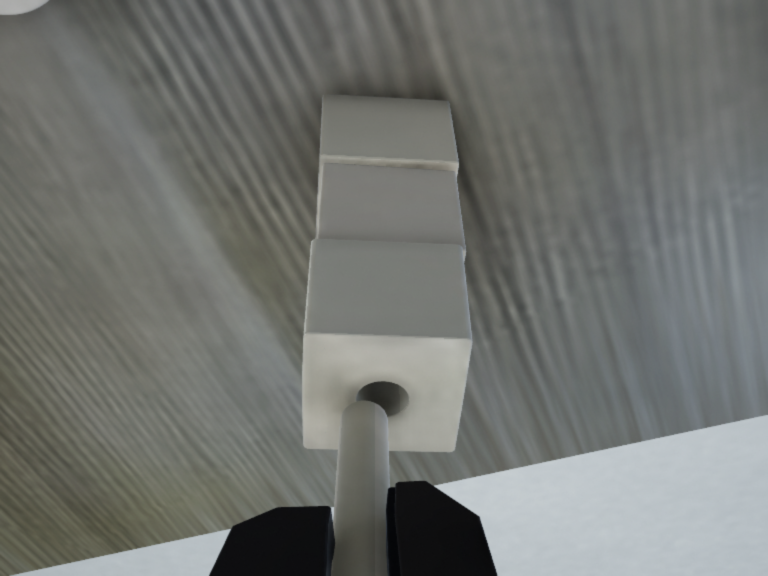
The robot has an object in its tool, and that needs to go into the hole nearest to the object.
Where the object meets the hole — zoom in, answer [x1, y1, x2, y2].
[170, 286, 460, 576]
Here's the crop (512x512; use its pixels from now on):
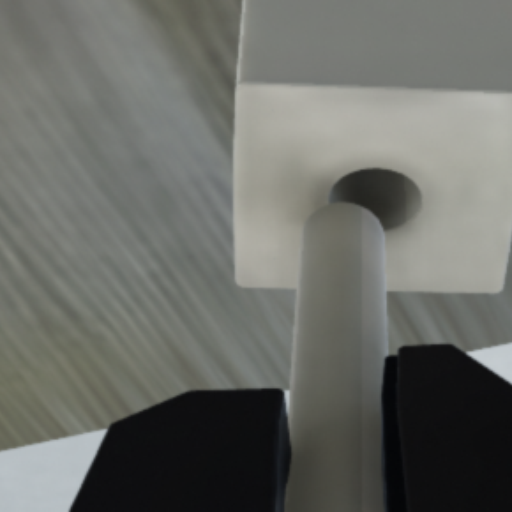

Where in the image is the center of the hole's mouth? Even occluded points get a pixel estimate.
(375, 201)

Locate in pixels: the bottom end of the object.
(342, 236)

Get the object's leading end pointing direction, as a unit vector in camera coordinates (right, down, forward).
[-0.01, -0.39, 0.92]

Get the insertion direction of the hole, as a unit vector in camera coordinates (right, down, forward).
[-0.02, -0.66, 0.75]

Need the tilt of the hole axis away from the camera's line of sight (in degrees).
48.3°

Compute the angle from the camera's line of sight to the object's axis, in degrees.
31.3°

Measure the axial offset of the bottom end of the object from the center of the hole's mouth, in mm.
2.1 mm

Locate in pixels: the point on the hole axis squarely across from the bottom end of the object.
(375, 216)

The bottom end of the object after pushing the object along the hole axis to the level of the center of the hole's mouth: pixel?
(342, 221)

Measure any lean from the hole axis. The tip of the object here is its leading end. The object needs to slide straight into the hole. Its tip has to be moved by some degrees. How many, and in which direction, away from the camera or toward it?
18.3 degrees, toward the camera.

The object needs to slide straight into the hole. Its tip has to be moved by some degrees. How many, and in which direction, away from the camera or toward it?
18.3 degrees, toward the camera.

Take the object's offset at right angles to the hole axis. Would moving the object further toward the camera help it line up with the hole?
Yes

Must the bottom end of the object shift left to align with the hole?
no

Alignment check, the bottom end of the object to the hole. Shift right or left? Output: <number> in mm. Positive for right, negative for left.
3.4
